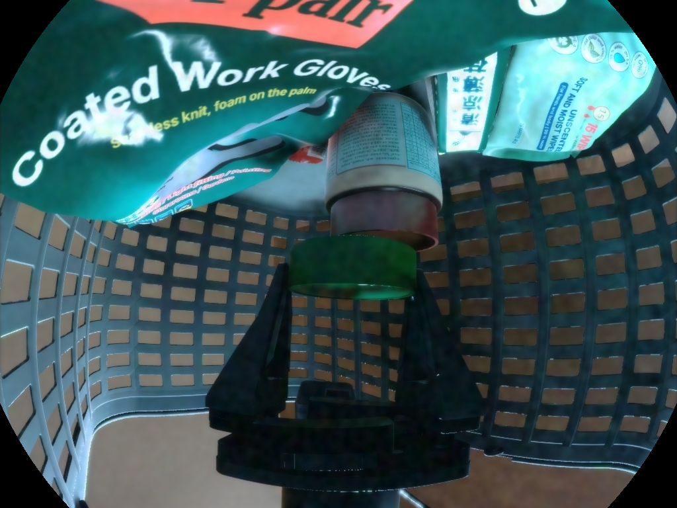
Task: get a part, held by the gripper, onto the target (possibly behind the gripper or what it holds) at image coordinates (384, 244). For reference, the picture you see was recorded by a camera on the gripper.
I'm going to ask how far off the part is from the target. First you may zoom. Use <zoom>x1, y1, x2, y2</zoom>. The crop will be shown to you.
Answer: <zoom>210, 150, 470, 410</zoom>
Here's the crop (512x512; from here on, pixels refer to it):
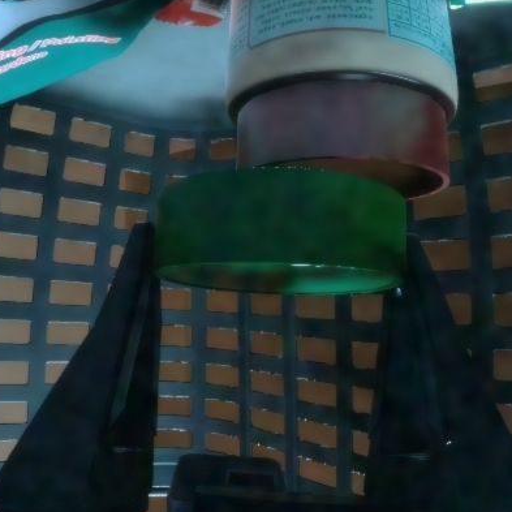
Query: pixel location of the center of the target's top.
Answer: [342, 185]
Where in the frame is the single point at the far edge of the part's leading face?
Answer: [286, 234]
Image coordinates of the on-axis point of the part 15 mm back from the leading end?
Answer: [279, 262]
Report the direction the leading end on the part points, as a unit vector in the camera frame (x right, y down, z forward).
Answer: [0.04, -0.96, 0.27]
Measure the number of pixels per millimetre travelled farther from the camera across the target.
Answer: 0.8
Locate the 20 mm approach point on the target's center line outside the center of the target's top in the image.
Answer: [341, 258]
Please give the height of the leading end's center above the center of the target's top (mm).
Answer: 6.7
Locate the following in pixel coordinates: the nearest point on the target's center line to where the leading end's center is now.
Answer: [342, 209]
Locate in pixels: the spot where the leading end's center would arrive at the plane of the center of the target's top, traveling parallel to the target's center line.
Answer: [281, 184]
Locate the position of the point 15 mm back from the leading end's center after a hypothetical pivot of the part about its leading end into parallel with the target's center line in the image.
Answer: [279, 263]
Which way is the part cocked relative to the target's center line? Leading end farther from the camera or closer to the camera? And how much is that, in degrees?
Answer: 5° farther
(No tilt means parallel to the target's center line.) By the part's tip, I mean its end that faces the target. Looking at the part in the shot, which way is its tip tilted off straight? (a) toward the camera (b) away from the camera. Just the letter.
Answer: b
